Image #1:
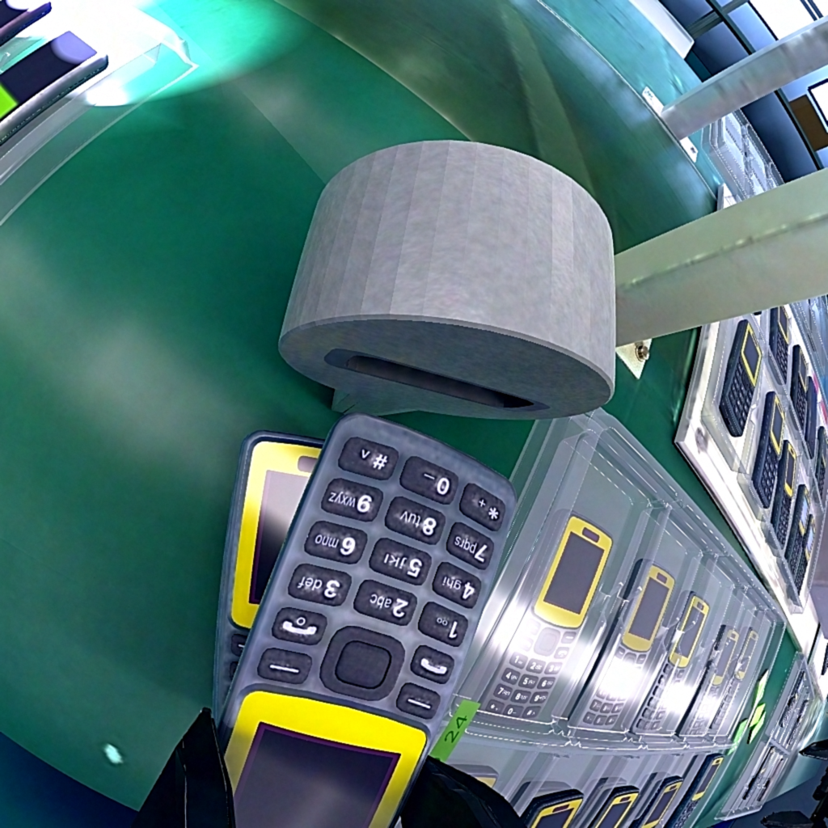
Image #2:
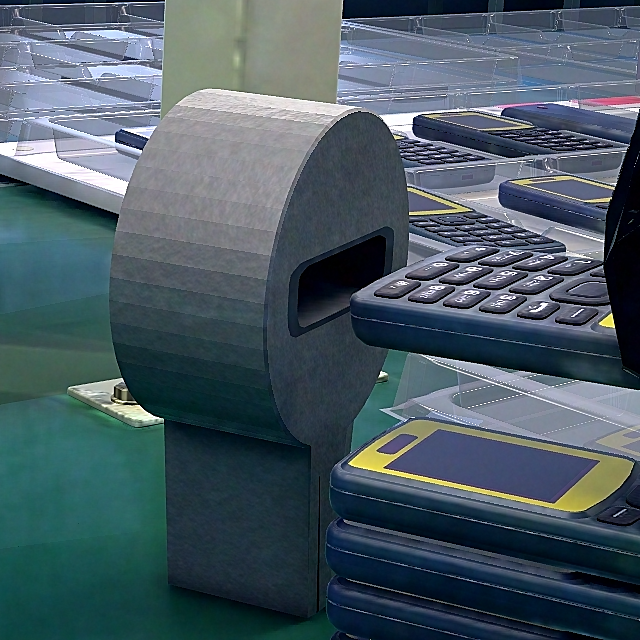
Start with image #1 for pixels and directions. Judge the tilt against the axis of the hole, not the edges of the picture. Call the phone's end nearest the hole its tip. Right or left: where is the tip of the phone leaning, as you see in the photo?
right
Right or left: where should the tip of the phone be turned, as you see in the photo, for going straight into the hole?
left
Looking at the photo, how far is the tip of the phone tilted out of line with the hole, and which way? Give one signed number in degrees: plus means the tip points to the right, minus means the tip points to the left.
11°
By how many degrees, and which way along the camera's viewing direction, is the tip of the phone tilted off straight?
11° away from the camera
